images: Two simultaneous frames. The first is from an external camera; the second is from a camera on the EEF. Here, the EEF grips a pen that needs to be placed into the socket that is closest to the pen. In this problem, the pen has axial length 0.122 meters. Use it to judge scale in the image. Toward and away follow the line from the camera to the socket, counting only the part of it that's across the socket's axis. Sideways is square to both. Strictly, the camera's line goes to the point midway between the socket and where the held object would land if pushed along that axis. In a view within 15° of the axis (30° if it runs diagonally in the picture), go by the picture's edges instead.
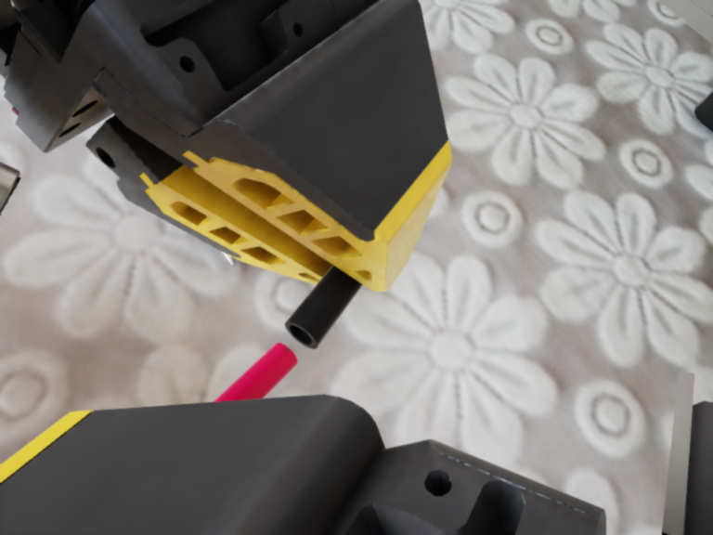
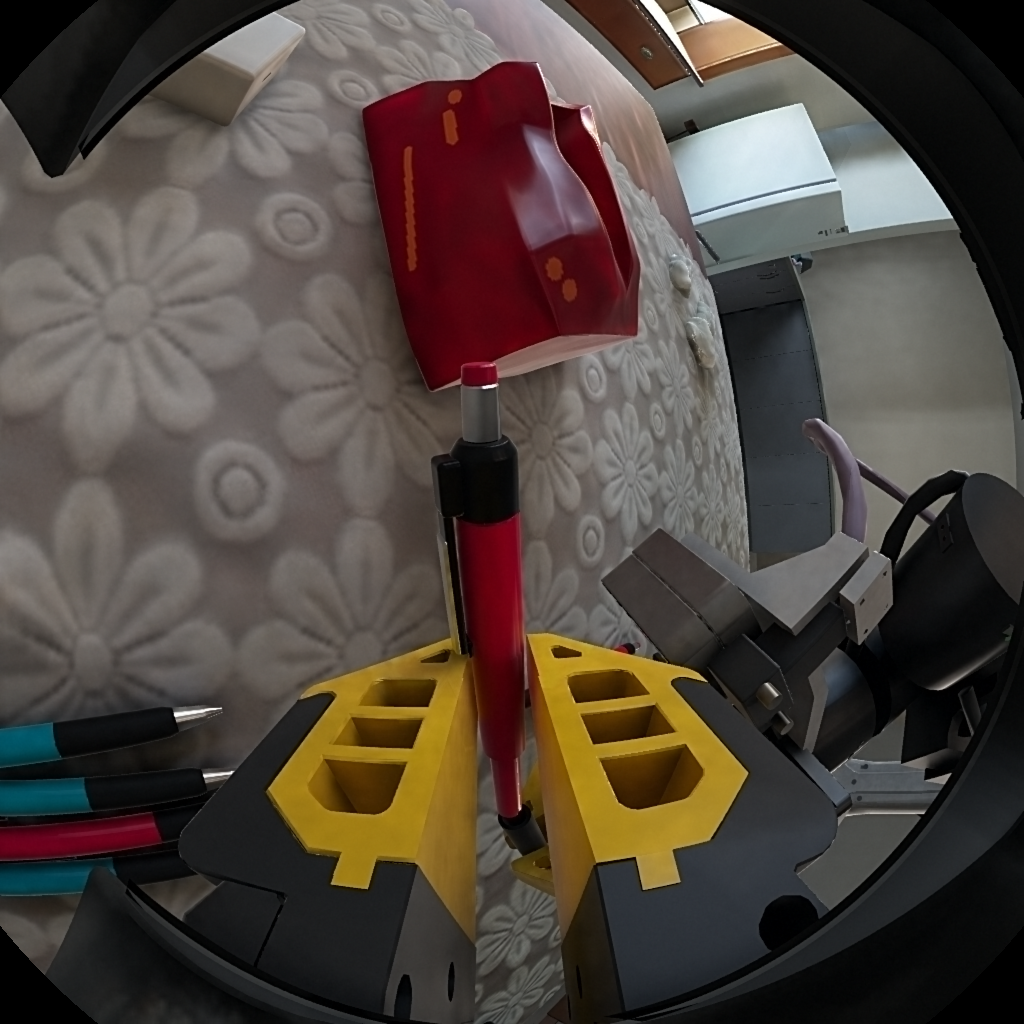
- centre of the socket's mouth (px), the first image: (300, 335)
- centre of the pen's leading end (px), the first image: (285, 354)
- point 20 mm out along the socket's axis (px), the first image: (250, 400)
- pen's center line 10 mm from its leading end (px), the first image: (257, 382)
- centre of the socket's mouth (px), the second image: (514, 815)
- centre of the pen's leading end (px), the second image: (509, 807)
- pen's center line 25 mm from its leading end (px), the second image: (505, 765)
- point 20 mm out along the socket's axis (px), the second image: (497, 785)
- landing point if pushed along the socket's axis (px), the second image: (514, 815)
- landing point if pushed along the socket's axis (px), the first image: (300, 335)
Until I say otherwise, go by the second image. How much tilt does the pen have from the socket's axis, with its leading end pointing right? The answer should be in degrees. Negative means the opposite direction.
-10
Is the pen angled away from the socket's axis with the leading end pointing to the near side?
no
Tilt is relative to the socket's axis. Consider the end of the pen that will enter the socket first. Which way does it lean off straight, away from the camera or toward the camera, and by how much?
Away from the camera, 7°
